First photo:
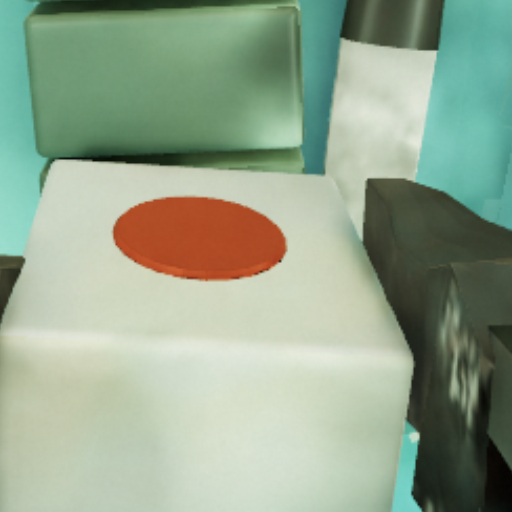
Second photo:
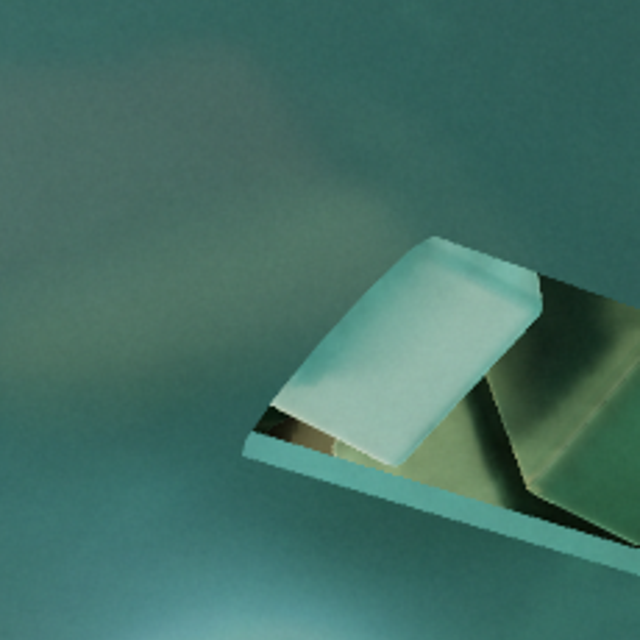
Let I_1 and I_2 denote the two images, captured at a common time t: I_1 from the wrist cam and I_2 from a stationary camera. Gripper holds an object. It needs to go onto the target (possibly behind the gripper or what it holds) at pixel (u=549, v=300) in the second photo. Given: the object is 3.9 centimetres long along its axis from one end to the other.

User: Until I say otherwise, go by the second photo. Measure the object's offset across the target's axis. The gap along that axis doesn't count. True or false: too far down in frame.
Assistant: True
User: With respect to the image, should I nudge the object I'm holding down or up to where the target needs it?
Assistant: up
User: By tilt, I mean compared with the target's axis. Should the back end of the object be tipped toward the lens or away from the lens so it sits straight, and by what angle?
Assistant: Toward the lens, 2.9°
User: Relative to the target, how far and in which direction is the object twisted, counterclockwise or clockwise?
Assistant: It's twisted 7.5° clockwise.
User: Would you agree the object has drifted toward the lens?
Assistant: No
